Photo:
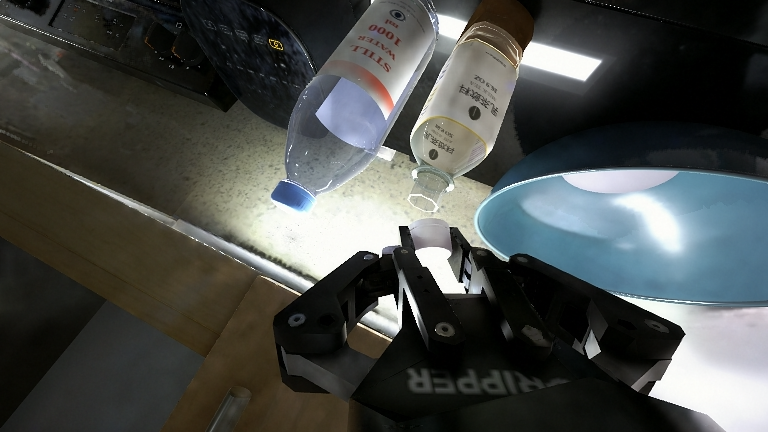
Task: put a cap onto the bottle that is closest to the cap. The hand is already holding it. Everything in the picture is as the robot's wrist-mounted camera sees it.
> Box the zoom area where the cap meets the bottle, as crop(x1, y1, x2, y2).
crop(370, 170, 480, 280)
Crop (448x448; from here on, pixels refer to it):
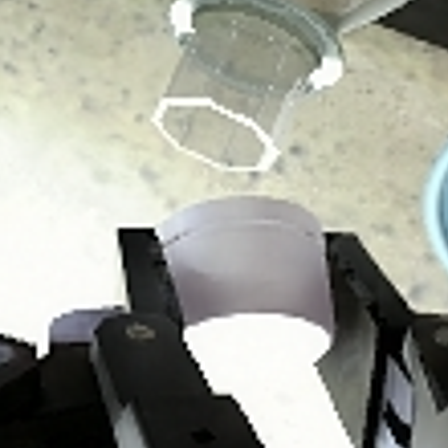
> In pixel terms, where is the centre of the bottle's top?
(213, 136)
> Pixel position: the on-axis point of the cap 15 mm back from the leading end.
(243, 320)
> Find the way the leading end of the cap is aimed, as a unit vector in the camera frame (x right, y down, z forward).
[0.01, -0.84, 0.54]
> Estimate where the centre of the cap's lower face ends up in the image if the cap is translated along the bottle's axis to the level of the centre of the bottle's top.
(266, 164)
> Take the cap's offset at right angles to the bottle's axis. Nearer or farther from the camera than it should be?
farther
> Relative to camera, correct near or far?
Near
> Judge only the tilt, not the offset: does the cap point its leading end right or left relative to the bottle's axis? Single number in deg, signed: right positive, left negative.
-23
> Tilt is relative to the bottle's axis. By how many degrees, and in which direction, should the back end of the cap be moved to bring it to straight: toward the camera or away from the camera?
13°, away from the camera
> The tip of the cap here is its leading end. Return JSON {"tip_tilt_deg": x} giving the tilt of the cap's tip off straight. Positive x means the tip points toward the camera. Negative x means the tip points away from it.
{"tip_tilt_deg": -13}
